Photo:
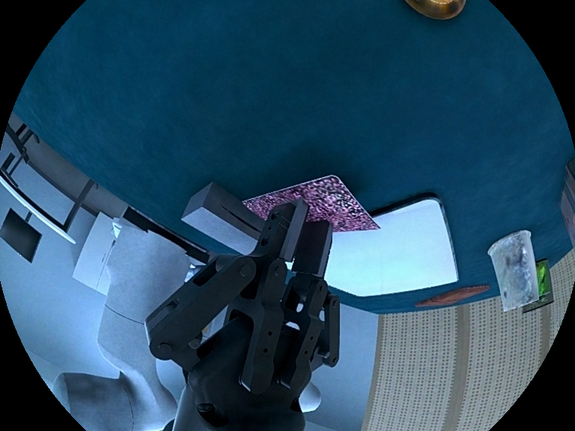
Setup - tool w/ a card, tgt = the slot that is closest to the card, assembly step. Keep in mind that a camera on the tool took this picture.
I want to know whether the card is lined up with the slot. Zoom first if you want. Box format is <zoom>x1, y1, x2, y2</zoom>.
<zoom>190, 90, 400, 300</zoom>
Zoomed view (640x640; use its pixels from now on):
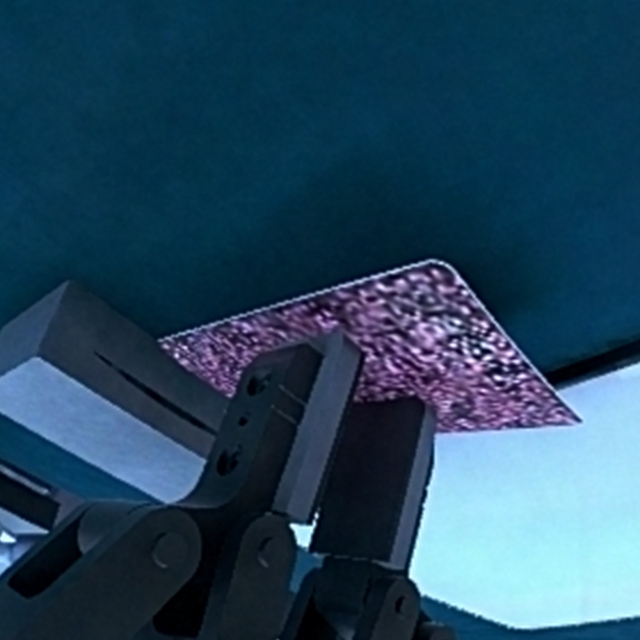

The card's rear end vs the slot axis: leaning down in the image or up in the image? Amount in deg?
5° down

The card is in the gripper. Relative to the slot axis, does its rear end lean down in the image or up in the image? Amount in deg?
5° down

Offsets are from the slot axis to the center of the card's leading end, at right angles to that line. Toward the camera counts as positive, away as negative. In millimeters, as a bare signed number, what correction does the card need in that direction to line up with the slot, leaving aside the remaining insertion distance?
7.5

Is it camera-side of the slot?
No.

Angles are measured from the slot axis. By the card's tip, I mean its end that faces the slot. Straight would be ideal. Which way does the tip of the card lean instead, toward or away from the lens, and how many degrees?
Away from the lens, 11°

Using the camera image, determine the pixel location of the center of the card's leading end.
x=235, y=397

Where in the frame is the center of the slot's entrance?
x=172, y=407

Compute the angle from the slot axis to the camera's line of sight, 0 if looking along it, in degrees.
41

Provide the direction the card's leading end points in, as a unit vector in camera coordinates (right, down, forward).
[-0.66, 0.10, 0.74]

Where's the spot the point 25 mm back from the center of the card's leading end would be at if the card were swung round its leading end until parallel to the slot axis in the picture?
x=306, y=376

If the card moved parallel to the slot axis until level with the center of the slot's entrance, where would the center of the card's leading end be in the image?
x=193, y=410

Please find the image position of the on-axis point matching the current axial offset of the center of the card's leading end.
x=214, y=394
